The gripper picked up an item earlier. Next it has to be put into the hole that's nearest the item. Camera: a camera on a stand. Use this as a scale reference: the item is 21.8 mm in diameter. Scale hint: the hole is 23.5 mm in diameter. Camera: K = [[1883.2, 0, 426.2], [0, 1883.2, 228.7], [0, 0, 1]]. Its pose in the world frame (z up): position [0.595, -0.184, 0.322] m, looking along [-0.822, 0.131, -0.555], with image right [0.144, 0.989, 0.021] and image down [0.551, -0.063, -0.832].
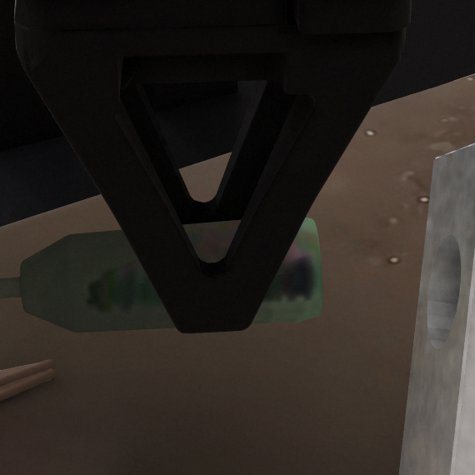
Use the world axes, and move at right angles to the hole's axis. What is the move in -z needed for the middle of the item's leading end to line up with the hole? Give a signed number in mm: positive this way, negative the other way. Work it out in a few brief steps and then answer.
Move down in the image ≈ 1.6 mm, along [0.55, -0.19, -0.81]
Move away from the camera ≈ -7.5 mm, along [-0.83, -0.13, -0.54]
z: 1.6 × -0.81 + -7.5 × -0.54 = 2.8 mm
Answer: -2.8
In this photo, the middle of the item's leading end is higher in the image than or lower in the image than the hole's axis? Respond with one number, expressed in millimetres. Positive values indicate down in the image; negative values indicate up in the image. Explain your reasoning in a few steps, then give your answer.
Leading end at [316, 267], hole at [443, 291]
Gap along the axis ≈ 25.4 mm
Pushed straight in, it lands at [434, 282]
Its miss has a component of 7.7 px up in the image
Scale that way ≈ 4.83 px/mm
Offset = 7.7 / 4.83 = 1.6 mm
Answer: -1.6
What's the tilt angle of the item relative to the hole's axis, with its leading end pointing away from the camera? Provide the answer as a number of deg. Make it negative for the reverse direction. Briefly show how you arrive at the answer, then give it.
If it were straight, the item would be seen about 78° from end-on
It's seen about 84° from end-on
Its back end leans 84 - 78 = 6° away from the camera, so its leading end points toward the camera
Answer: -6
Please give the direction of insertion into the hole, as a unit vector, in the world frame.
[0.00, 0.97, -0.23]
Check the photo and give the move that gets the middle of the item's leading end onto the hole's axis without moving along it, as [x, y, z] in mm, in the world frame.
[7.1, 0.7, 2.7]
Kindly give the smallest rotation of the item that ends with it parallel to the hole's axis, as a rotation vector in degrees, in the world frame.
[-13, 0, -1]
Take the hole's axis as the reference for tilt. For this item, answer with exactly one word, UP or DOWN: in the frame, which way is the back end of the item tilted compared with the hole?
DOWN
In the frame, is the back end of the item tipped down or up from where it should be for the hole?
down
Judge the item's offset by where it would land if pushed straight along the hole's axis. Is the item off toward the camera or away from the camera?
away from the camera
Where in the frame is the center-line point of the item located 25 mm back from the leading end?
[194, 275]
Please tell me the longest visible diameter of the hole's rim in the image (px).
115
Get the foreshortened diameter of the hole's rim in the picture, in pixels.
31
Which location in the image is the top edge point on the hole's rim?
[450, 234]
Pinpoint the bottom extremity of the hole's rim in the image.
[436, 348]
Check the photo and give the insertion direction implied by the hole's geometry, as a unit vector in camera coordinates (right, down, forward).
[0.96, 0.13, 0.26]
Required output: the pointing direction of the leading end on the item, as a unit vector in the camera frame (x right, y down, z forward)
[0.99, -0.06, 0.16]
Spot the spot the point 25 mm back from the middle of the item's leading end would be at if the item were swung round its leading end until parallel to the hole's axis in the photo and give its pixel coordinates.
[196, 251]
